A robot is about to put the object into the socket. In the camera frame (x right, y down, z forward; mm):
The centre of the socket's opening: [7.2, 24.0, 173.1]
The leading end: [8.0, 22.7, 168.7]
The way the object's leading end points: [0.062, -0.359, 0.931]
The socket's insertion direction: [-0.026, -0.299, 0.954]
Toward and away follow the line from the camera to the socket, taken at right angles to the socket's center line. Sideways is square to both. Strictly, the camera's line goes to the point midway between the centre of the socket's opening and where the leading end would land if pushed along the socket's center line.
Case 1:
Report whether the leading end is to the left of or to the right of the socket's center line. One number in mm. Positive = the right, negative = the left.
1.1
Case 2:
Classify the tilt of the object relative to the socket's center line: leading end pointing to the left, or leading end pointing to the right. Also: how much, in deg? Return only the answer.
6° right
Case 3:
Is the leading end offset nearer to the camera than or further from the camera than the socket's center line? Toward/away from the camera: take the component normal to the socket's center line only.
nearer
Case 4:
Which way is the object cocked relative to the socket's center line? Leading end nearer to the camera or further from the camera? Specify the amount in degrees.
3° nearer
